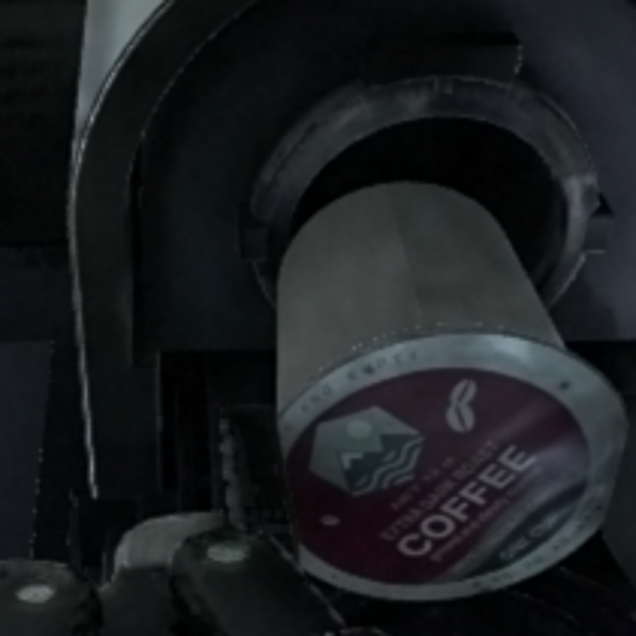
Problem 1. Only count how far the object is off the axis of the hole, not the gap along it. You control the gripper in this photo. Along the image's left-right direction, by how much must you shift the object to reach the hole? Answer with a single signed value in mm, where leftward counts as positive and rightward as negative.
-7 mm
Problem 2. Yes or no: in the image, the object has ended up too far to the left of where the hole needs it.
Yes
